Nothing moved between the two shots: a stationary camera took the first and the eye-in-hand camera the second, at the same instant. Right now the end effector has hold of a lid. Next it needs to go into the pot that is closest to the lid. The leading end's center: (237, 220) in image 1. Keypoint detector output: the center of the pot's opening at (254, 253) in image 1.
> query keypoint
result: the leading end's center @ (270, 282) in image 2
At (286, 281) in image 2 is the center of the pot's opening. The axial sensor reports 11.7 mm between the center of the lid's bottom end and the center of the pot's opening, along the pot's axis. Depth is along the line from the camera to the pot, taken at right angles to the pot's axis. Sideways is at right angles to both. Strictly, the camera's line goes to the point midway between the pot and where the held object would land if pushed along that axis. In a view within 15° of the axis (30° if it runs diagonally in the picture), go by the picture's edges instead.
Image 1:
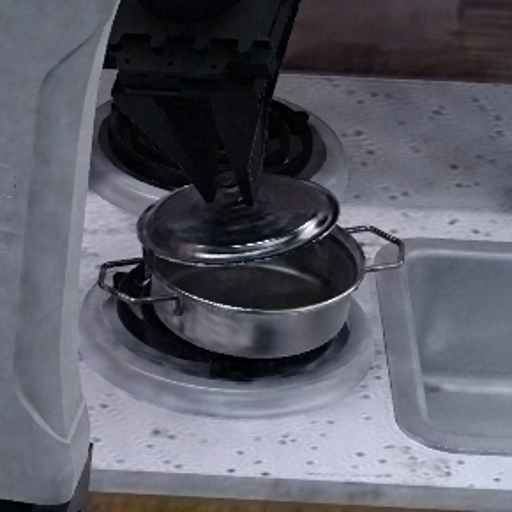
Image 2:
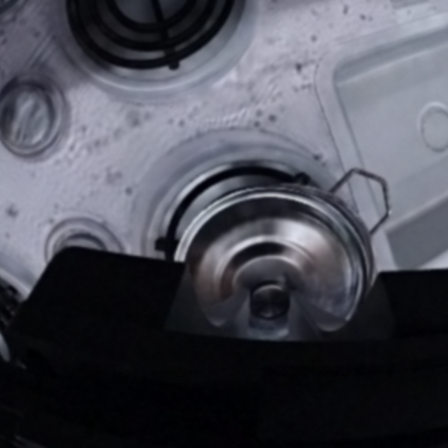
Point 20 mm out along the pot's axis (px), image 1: (258, 214)
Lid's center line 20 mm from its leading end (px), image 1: (232, 179)
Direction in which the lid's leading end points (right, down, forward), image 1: [0.14, 0.90, 0.42]
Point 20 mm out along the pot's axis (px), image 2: (296, 297)
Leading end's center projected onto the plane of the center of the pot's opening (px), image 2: (265, 273)
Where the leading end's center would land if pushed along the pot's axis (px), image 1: (235, 243)
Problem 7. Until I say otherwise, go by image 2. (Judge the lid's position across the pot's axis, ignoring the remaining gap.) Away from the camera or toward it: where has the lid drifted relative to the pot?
Toward it
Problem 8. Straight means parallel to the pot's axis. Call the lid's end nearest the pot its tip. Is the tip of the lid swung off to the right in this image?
Yes.
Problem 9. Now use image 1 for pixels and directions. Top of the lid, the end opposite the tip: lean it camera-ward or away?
Camera-ward
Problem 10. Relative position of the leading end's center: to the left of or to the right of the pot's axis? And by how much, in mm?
Left, 8.6 mm
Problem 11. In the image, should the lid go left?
No
